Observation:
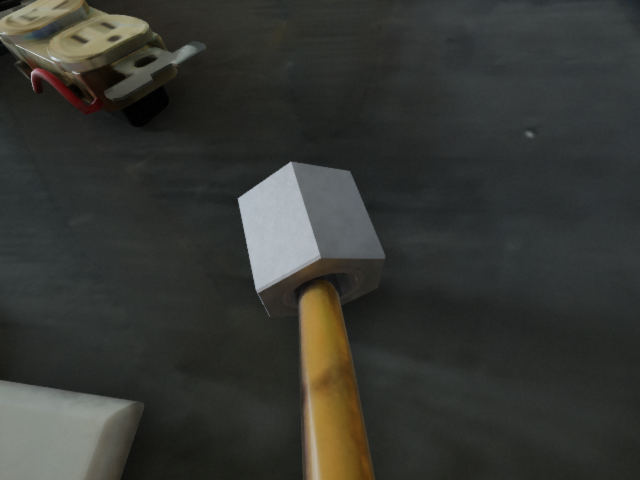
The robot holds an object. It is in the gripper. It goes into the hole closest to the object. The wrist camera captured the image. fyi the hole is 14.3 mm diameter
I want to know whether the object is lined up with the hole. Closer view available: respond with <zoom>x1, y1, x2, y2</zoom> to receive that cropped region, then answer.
<zoom>170, 180, 470, 480</zoom>
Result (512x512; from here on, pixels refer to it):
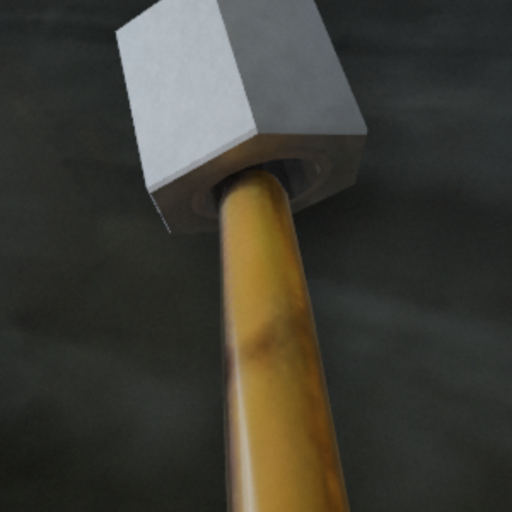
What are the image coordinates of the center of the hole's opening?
x=262, y=188
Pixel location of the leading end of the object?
x=252, y=188
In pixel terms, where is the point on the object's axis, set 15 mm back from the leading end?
x=265, y=310
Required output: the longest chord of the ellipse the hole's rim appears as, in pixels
120
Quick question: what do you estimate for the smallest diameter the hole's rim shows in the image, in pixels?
45
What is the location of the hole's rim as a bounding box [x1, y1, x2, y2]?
[203, 158, 319, 214]
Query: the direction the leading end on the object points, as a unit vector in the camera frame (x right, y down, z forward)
[-0.09, -0.66, 0.74]
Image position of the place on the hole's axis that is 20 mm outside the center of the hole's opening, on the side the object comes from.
x=315, y=361
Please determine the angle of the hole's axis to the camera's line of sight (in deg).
68
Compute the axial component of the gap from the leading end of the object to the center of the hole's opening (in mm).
1.3
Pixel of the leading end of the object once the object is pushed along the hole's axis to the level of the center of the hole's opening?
x=249, y=178
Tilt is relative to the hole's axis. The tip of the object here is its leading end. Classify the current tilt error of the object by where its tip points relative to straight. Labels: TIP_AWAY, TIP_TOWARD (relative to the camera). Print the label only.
TIP_AWAY
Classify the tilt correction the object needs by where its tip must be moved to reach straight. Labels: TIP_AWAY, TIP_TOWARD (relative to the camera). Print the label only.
TIP_TOWARD
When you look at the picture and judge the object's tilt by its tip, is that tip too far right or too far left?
The tip is too far right.
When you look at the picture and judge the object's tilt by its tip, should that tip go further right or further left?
The tip should go further left.
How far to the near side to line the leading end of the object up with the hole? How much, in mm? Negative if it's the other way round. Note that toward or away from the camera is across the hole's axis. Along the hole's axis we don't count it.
-4.0
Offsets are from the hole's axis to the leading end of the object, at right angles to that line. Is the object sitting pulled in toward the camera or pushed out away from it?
Pulled in toward the camera, 4.0 mm.
